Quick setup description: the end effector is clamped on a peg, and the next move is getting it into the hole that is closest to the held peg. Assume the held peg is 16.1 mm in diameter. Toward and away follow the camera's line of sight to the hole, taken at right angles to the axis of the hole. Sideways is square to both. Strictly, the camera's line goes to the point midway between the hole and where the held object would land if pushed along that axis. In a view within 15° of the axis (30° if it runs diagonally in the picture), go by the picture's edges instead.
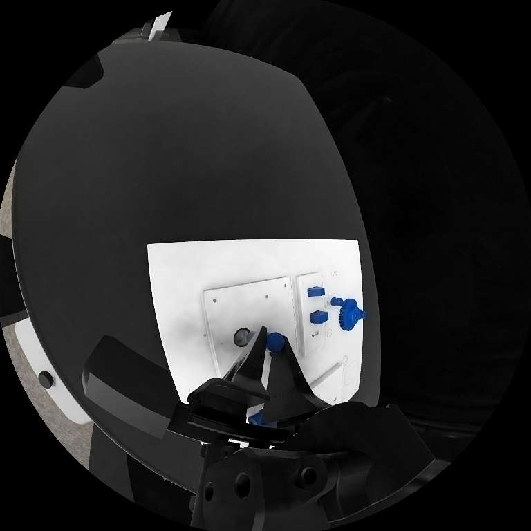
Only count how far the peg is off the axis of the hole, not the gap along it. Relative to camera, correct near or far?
Near
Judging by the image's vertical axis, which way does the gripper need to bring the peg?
Down
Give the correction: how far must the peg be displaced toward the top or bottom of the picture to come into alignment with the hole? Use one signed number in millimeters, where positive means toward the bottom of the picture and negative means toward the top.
+4 mm
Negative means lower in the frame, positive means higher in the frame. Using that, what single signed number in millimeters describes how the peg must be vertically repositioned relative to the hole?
-4 mm
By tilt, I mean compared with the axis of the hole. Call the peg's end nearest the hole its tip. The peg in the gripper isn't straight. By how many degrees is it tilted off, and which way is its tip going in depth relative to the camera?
17°, tip away from the camera
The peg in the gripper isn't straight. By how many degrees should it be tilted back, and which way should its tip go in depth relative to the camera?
17°, tip toward the camera
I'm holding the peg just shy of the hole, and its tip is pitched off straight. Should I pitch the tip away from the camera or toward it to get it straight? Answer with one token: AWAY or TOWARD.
TOWARD
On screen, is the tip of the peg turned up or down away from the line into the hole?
down
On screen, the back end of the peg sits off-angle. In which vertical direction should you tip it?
Down
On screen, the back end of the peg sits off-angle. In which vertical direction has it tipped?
Up
